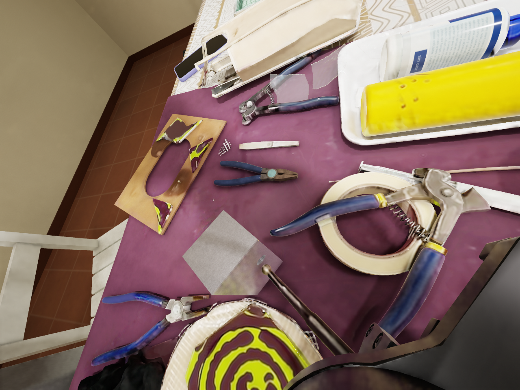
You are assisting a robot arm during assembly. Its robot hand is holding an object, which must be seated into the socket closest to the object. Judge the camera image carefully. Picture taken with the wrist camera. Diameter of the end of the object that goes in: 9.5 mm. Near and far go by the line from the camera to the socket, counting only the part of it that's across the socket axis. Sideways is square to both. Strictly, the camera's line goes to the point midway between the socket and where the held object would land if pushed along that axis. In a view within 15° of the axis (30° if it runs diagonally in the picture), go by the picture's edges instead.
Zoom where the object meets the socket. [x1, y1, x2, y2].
[220, 220, 320, 320]
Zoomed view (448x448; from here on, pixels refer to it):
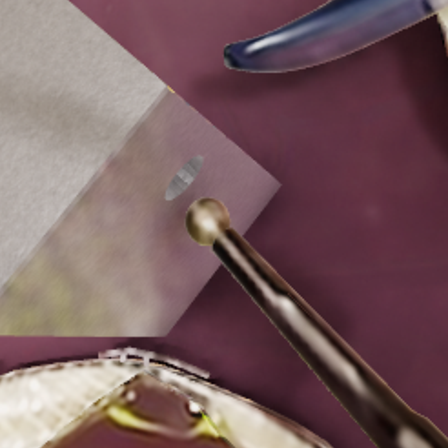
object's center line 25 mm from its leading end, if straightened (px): (284, 291)
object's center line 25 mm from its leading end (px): (274, 292)
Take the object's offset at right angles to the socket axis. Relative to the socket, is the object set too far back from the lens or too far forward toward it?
Too far back from the lens, 10 mm.
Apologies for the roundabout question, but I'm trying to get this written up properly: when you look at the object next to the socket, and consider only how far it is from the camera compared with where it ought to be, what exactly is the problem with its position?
It's too far from the camera
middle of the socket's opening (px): (184, 177)
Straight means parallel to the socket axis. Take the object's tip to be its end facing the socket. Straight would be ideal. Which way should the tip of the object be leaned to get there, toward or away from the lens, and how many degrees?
Toward the lens, 12°
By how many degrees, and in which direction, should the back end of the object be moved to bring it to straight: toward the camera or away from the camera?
12°, away from the camera
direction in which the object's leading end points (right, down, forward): [-0.61, -0.41, 0.68]
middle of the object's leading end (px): (193, 206)
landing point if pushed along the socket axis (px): (185, 198)
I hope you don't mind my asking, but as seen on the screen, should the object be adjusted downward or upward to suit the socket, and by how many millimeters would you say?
Upward, 3 mm
